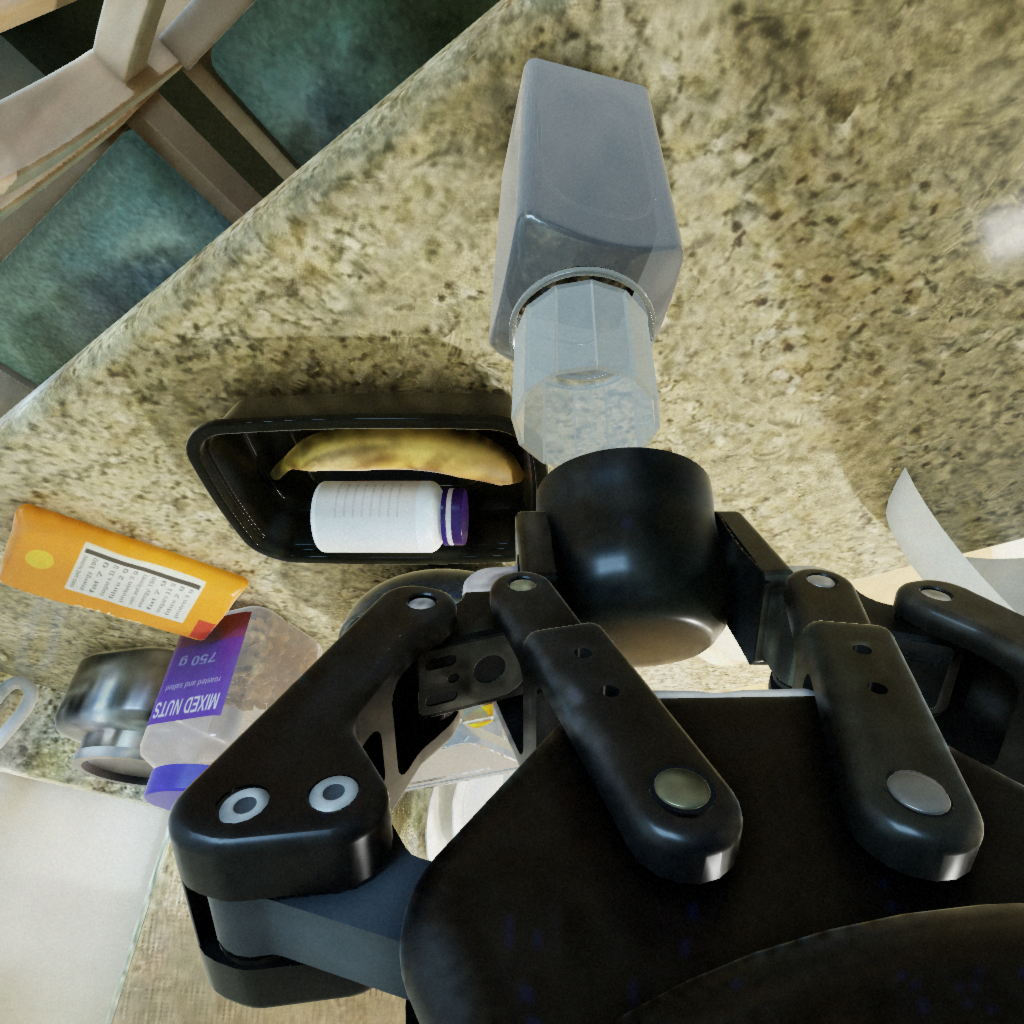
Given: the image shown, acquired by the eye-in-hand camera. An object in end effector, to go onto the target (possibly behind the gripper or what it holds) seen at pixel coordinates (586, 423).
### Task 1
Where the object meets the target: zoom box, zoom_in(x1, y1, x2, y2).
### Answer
zoom_in(380, 290, 780, 690)
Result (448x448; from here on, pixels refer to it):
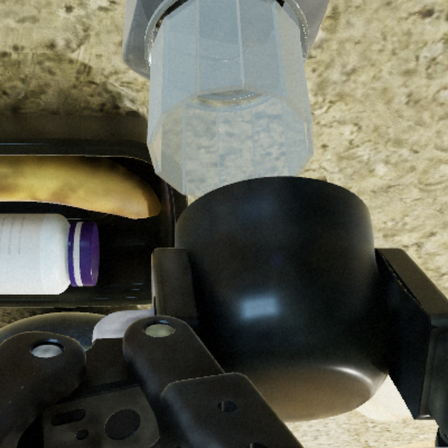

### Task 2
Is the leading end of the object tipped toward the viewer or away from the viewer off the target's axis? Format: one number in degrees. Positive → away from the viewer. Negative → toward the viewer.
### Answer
-7

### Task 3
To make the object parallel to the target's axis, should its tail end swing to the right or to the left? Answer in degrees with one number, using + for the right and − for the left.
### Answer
1

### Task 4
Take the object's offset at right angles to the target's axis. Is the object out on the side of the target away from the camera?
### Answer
Yes

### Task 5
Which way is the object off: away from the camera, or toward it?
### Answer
away

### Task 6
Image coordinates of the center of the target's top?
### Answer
[230, 149]

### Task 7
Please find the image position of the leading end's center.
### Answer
[271, 231]

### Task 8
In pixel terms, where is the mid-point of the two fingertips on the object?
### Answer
[273, 284]

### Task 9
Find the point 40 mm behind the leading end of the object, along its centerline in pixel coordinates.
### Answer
[282, 393]

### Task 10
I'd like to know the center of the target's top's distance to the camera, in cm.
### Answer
18.2 cm

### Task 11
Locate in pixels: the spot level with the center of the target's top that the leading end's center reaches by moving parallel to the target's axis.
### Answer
[266, 177]
